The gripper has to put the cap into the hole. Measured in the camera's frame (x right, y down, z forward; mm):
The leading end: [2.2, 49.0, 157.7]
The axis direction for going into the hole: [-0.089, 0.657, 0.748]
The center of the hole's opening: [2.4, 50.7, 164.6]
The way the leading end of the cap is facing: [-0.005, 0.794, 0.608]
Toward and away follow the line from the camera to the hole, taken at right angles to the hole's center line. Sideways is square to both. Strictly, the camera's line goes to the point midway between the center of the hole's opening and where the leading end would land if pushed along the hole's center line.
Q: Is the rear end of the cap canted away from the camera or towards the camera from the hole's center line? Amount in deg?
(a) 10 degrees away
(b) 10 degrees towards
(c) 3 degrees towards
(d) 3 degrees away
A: a

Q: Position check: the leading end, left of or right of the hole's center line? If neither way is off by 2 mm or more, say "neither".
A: neither

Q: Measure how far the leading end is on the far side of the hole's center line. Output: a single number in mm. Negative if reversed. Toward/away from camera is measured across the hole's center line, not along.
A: -3.3

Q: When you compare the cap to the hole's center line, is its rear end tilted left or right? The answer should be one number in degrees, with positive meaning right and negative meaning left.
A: -7
